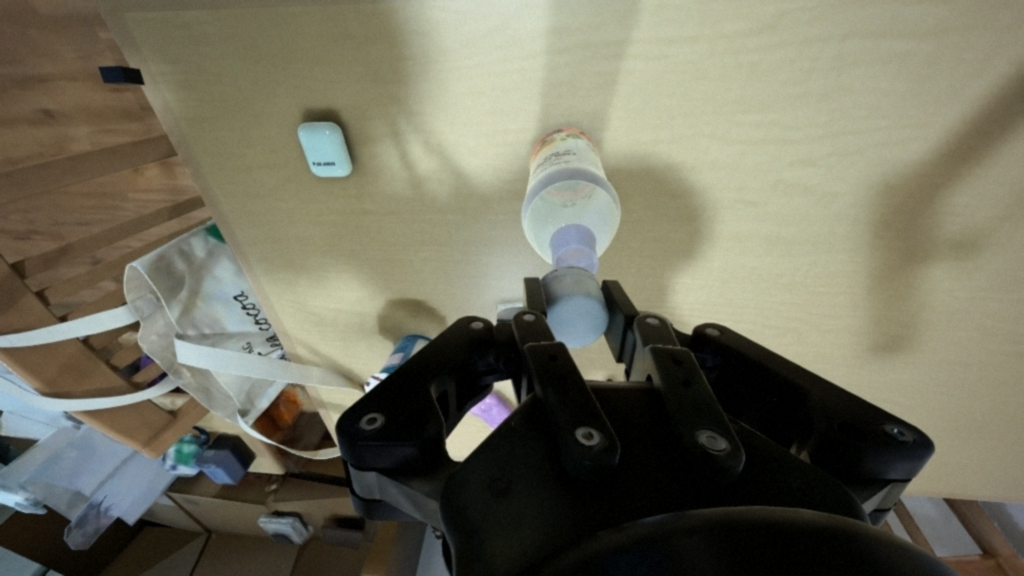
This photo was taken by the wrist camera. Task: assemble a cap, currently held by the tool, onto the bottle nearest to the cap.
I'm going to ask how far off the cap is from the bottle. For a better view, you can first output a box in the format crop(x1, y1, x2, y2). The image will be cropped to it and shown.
crop(480, 200, 630, 350)
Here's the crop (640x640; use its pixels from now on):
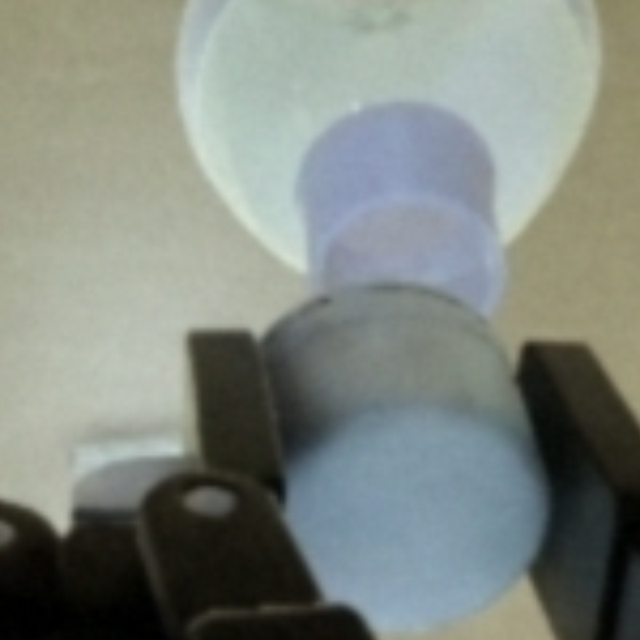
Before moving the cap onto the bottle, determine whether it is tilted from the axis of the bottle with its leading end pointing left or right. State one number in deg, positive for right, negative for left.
-6
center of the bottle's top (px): (406, 278)
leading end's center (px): (371, 398)
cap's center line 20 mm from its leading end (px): (398, 499)
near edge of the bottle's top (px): (399, 191)
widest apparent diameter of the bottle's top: 198 px
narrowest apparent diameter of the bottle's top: 166 px
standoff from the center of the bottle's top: 25 mm
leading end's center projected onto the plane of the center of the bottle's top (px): (364, 283)
